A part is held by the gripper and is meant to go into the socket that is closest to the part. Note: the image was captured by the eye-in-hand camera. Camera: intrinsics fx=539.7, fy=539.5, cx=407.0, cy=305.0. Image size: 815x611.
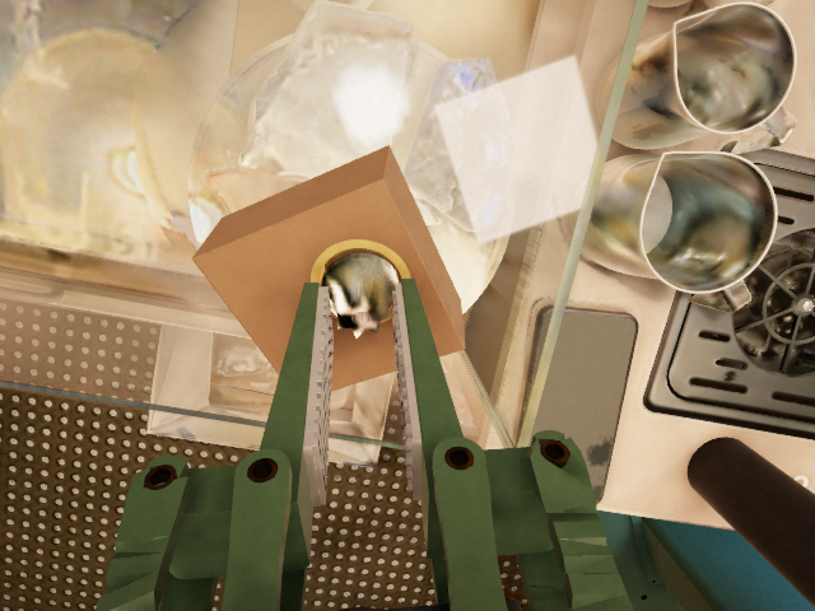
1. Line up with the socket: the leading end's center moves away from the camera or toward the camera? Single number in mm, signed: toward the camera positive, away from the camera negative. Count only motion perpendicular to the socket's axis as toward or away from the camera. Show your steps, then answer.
Leading end at (360, 285), socket at (361, 284)
Gap along the axis ≈ 3.2 mm
Pushed straight in, it lands at (361, 280)
Its miss has a component of 3.9 px toward the camera
Scale that way ≈ 2.38 px/mm
Offset = 3.9 / 2.38 = 1.6 mm
=> -1.6

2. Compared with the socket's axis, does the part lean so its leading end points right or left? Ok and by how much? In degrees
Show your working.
Leading end at (360, 285)
10 mm back along its center line: (360, 303)
If it were straight, that would be at (357, 301)
The difference has a component of 3.8 px right
At about 3.0 px/mm, that's 3.8 / 3.0 = 1.3 mm
Its rear end leans asin(1.3 / 10) = 7° that way, so its leading end points left
=> left, 7°

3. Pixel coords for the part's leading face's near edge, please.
(366, 253)
